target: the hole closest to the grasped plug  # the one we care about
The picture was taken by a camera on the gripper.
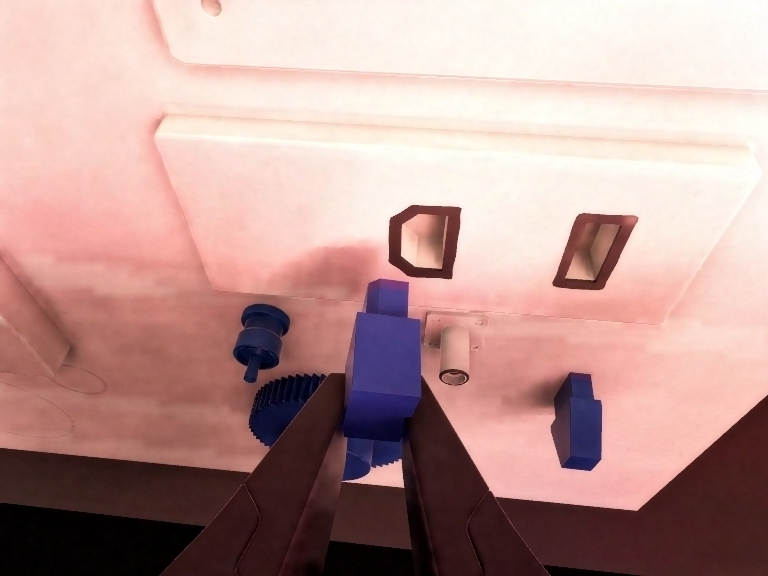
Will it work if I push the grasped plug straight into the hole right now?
Not yet. Swing the grasped plug's rear end 4 degrees left, pivoting on its leading end. Move the grasped plug 7.5 mm right and 3.2 mm towards the camera. Then push it straight in.

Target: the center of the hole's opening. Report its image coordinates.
x=422, y=243

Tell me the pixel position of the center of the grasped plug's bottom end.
x=382, y=302

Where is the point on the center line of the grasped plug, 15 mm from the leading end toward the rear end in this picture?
x=380, y=364

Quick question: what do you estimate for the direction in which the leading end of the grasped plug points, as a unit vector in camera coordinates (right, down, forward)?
[0.03, -0.80, 0.60]

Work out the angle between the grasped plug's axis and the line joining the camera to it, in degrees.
54

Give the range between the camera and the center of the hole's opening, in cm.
12.7 cm

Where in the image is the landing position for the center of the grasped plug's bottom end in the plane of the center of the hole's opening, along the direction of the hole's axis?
x=389, y=250

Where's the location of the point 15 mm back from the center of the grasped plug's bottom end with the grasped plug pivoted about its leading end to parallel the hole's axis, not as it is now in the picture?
x=375, y=363

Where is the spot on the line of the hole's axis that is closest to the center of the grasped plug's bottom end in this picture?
x=418, y=297
